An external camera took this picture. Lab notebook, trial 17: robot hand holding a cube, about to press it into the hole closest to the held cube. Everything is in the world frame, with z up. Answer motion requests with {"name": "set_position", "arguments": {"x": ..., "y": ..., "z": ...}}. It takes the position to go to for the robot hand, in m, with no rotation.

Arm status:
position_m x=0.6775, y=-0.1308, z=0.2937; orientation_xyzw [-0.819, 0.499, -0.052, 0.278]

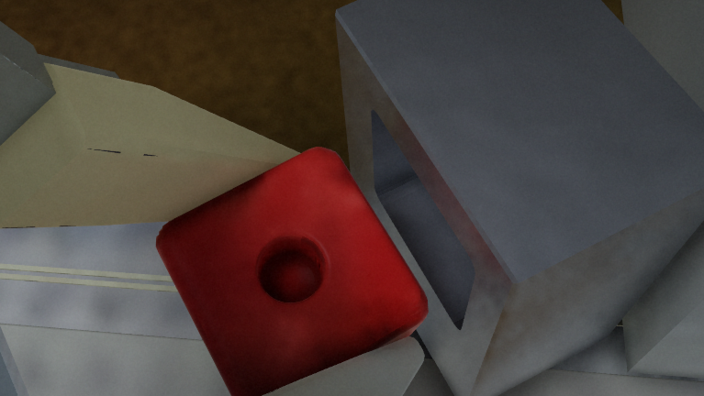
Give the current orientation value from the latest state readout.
[-0.819, 0.499, -0.052, 0.278]
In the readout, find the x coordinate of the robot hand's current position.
0.6775
